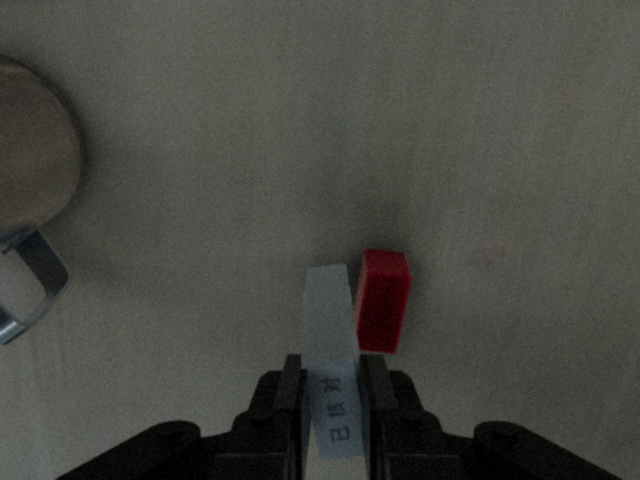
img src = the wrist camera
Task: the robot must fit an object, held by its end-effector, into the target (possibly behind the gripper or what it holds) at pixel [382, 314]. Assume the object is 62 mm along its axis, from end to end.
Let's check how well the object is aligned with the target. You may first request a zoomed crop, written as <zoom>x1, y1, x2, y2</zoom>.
<zoom>210, 160, 490, 440</zoom>
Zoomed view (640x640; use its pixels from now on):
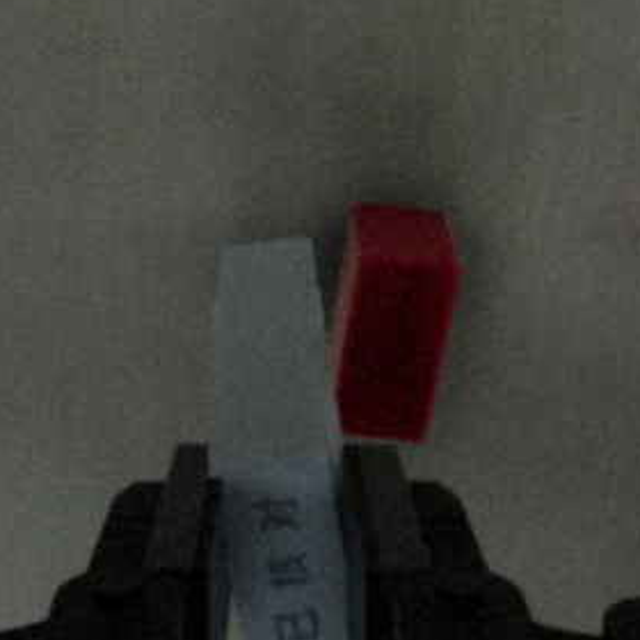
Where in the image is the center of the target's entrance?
(393, 352)
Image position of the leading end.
(280, 332)
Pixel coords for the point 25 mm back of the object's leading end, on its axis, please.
(283, 412)
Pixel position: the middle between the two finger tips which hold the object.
(287, 538)
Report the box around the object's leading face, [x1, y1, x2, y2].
[220, 235, 337, 423]
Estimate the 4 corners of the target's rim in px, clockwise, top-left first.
(364, 259), (456, 269), (419, 439), (334, 430)
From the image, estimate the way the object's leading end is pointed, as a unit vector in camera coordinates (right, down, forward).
[0.01, -0.37, 0.93]
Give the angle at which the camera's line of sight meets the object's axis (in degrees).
28.7°
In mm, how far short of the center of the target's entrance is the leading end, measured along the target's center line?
3.0 mm
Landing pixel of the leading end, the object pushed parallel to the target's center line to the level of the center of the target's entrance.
(280, 323)
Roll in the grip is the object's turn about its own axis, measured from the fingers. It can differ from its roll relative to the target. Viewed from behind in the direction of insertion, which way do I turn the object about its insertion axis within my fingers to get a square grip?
Clockwise
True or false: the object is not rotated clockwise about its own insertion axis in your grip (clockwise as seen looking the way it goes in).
True
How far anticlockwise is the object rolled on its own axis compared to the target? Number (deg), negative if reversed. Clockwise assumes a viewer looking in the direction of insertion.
16.0
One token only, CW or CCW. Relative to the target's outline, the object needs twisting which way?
CW
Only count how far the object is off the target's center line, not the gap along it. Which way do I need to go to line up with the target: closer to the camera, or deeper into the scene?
Deeper into the scene.
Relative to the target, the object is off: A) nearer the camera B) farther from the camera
A
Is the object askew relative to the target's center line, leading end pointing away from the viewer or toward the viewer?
away
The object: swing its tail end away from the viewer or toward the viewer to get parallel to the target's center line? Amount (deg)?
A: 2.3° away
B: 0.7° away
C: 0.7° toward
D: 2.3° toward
A
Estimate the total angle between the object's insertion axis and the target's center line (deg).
2.4°
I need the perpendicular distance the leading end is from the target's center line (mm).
20.5 mm
